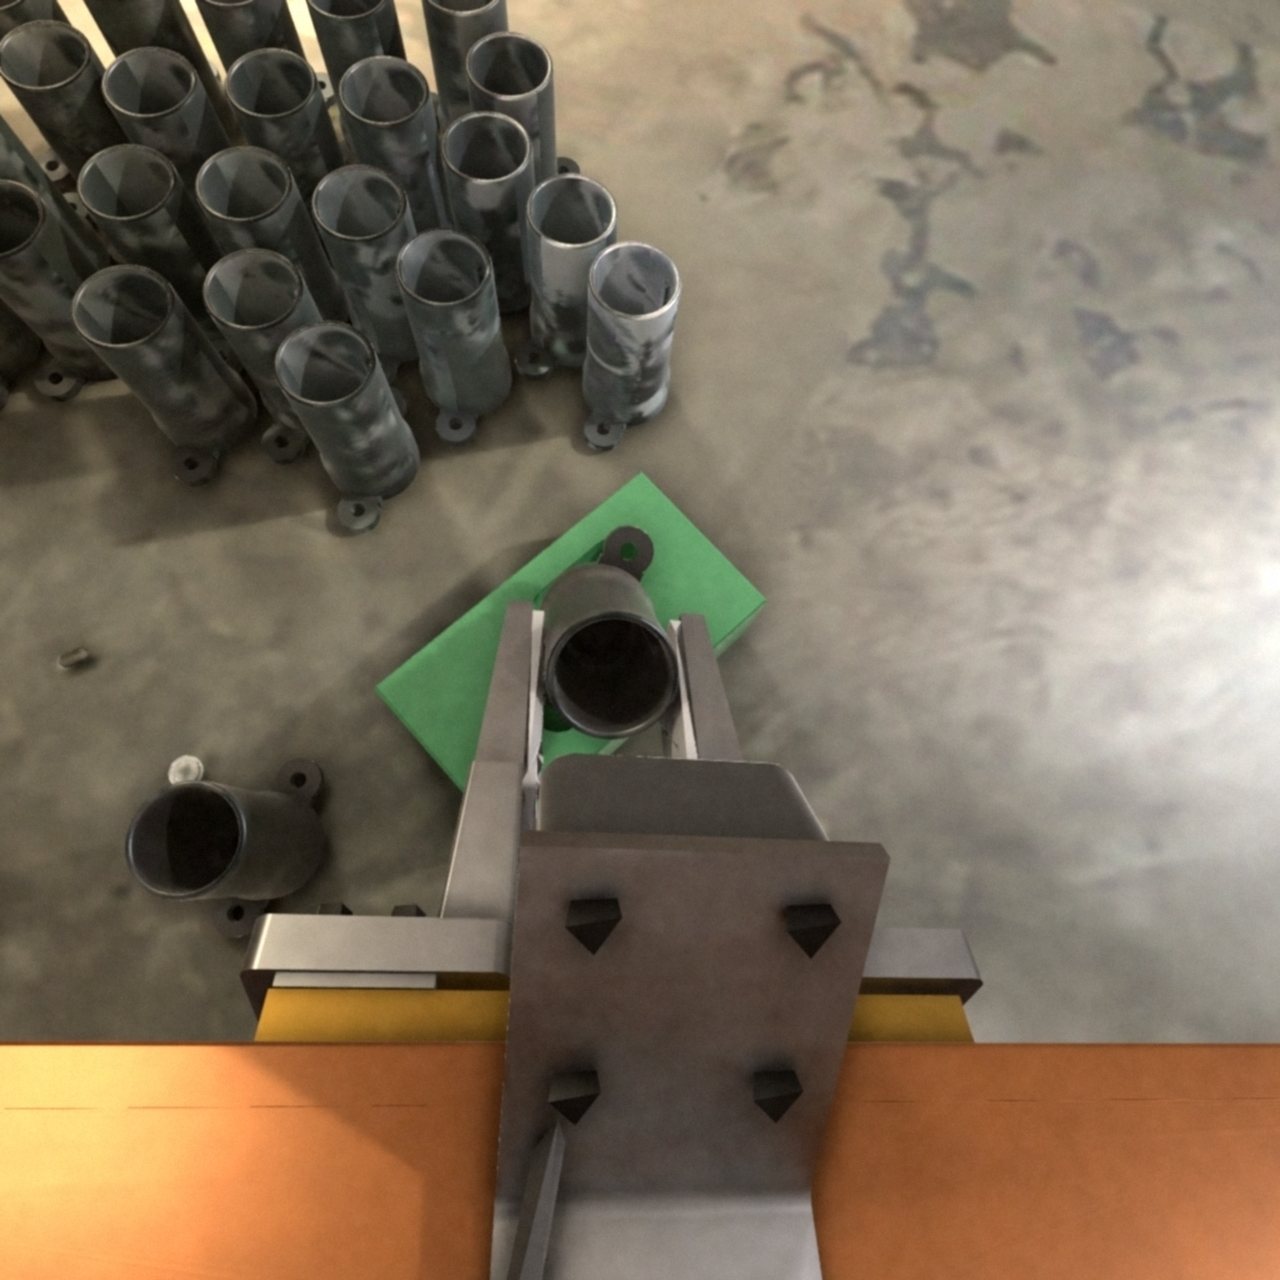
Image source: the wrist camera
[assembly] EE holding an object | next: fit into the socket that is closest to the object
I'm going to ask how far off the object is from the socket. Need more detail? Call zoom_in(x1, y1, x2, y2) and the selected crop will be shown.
zoom_in(390, 370, 810, 790)
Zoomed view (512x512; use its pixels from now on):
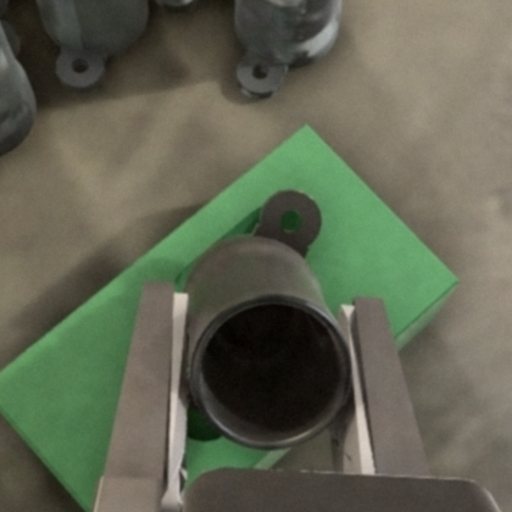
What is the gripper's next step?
Swing the object's back end 4° left and 29° to the far side, pivoting on its bottom. Move the object 1.6 mm left. Then push it straight in.
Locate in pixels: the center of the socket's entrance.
[240, 318]
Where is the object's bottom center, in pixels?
[250, 302]
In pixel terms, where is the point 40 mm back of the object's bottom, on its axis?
[269, 364]
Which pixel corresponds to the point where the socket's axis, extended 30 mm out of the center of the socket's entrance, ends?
[242, 265]
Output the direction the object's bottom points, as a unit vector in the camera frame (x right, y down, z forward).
[-0.11, -0.24, 0.96]
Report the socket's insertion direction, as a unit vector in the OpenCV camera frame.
[-0.07, 0.26, 0.96]
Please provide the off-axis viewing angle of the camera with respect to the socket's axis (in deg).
16°
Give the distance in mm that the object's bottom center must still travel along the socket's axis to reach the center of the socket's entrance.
9.7 mm
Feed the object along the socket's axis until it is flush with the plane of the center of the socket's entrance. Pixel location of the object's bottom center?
[249, 317]
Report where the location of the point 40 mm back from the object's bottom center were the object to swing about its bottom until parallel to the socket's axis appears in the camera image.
[256, 216]
